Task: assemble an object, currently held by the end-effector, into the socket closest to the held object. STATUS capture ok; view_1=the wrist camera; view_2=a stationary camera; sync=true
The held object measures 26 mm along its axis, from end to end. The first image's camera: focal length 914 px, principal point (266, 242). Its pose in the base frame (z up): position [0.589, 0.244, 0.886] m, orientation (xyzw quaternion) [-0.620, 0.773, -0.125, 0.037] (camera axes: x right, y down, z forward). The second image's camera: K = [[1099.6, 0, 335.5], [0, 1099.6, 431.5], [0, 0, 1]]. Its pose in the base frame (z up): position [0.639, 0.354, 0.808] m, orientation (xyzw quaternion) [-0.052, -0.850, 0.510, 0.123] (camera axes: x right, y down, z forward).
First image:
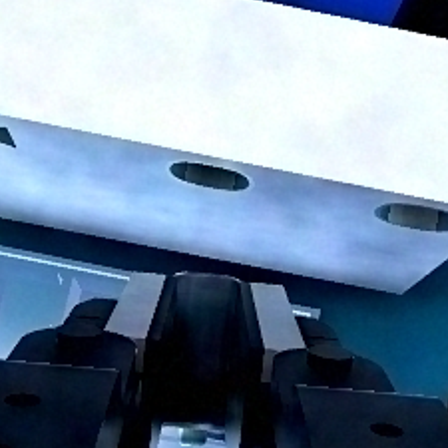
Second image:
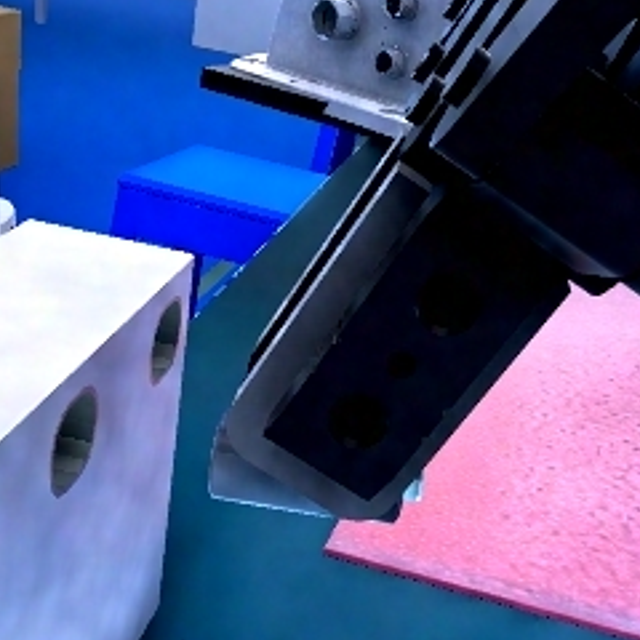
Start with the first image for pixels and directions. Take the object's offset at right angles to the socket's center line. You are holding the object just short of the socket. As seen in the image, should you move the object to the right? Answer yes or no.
No

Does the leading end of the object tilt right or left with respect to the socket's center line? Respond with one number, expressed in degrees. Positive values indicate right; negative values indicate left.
-6

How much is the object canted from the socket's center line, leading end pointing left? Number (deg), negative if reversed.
6

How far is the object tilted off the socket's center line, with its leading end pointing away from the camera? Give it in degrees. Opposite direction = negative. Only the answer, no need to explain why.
1

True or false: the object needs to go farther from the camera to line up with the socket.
True
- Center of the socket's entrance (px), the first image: (209, 176)
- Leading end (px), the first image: (207, 279)
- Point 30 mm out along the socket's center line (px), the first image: (174, 351)
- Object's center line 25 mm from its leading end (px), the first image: (192, 436)
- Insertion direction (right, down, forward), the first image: [0.17, -0.95, 0.25]
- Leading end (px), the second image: (217, 451)
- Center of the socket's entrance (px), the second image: (75, 440)
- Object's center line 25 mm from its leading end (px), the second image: (411, 483)
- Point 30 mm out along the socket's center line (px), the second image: (304, 494)
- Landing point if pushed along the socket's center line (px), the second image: (84, 420)
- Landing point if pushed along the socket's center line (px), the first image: (227, 177)

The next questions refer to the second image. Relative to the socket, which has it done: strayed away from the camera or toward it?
away
